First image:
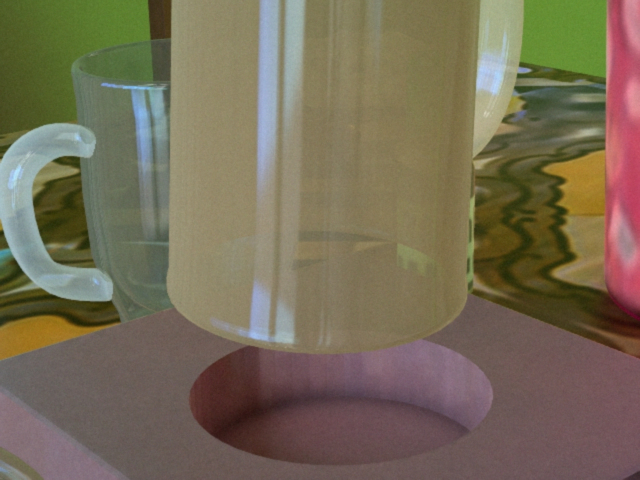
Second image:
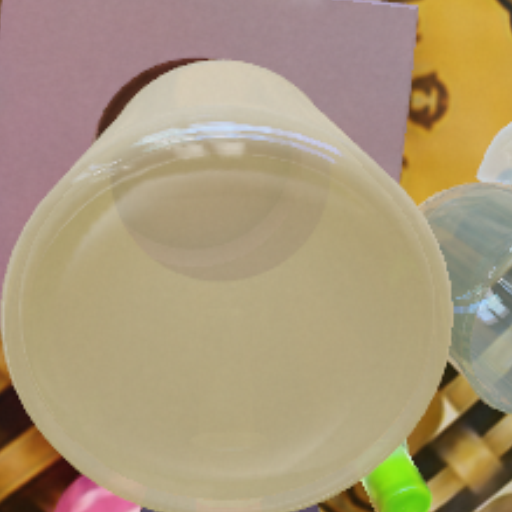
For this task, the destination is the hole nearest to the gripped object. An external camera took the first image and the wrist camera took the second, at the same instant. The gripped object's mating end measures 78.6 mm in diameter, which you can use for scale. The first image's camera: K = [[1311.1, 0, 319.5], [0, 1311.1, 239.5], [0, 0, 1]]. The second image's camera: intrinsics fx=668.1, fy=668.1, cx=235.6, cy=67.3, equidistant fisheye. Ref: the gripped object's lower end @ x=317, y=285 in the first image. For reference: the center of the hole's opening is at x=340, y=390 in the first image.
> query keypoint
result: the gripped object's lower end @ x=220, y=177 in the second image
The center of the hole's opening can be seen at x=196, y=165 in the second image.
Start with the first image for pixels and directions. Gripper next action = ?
Swing the gripped object's back end 3.0° left and 3.4° farther from the camera, pivoting on its leading end. Shift the gripped object 5.6 mm right and 3.7 mm closer to the camera. Then push it straight in.
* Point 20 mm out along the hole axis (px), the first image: x=339, y=321
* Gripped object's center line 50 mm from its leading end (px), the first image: x=322, y=103
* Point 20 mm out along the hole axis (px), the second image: x=199, y=176
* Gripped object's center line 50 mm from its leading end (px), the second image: x=222, y=217
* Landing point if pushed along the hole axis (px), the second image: x=213, y=161
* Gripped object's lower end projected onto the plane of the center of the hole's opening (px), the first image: x=319, y=384
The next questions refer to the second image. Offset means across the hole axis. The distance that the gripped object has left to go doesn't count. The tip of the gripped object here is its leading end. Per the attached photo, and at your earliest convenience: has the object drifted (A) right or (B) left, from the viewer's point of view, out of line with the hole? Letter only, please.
A
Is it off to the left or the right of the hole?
right
